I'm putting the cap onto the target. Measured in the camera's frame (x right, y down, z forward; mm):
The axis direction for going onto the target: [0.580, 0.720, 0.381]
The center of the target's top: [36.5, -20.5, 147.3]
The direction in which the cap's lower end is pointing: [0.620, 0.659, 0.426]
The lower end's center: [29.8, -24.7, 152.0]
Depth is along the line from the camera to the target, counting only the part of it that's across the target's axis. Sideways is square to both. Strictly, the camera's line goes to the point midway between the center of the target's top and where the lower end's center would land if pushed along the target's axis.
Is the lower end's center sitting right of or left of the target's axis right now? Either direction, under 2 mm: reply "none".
Left
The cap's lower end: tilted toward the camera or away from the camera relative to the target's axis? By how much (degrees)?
Away, 4°
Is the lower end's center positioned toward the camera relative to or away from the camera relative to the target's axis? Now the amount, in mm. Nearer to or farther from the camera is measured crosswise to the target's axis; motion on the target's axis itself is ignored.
Away, 6 mm
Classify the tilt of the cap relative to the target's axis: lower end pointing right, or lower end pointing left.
Right
